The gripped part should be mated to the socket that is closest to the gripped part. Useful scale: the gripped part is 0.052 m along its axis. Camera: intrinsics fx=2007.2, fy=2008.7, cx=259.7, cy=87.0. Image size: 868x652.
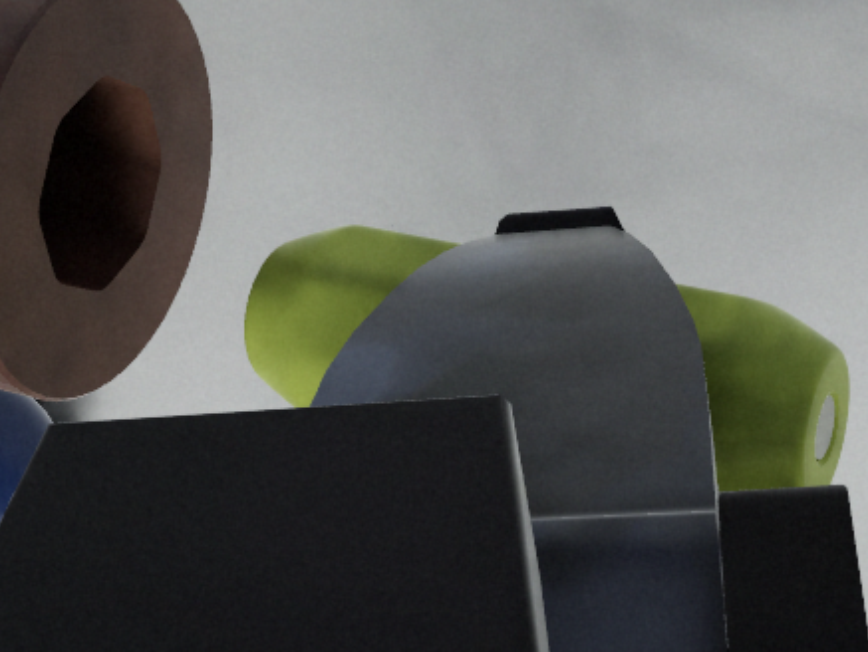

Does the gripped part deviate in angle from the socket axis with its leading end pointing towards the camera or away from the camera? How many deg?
4° away

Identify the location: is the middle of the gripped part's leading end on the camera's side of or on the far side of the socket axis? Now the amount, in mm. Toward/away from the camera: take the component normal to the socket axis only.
5.4 mm to the far side

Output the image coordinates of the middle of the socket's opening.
[103, 184]

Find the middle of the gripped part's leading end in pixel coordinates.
[279, 310]

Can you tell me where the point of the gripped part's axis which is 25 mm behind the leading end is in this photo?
[521, 362]

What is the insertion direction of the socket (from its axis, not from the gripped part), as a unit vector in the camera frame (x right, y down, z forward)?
[-0.87, -0.14, 0.47]

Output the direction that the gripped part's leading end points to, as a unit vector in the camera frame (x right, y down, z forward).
[-0.84, -0.12, 0.53]

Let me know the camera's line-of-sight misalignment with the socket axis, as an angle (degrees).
58

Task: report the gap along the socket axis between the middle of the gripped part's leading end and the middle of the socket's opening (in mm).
18.6

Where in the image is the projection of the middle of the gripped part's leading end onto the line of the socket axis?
[271, 216]

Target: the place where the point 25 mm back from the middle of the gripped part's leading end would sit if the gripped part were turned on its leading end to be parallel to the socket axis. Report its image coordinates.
[528, 363]

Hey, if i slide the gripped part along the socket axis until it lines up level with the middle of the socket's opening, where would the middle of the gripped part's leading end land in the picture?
[113, 274]
